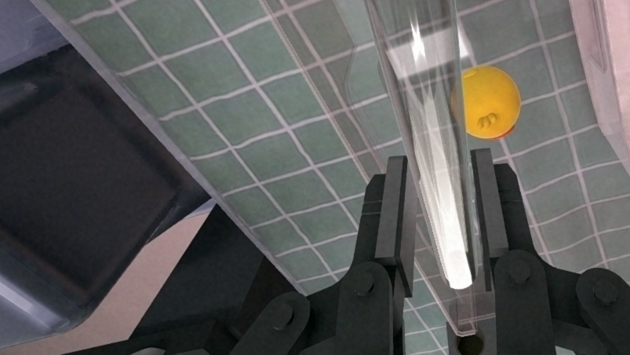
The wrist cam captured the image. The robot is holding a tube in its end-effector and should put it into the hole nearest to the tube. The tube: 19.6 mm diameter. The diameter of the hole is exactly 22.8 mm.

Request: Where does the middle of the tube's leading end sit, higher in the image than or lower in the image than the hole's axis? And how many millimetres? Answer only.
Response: 11.5 mm lower
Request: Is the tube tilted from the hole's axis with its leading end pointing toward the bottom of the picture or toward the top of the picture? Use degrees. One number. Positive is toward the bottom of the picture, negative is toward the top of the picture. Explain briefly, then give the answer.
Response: Leading end at [459, 268]
50 mm back along its center line: [451, 227]
If it were straight, that would be at [451, 220]
The difference has a component of 6.5 px toward the bottom of the picture
At about 2.3 px/mm, that's 6.5 / 2.3 = 2.8 mm
Its rear end leans asin(2.8 / 50) = 3° that way, so its leading end points toward the top of the picture
So: -3
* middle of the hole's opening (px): [469, 341]
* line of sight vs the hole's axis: 13 degrees
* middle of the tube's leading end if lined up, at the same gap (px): [455, 246]
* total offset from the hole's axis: 11.7 mm
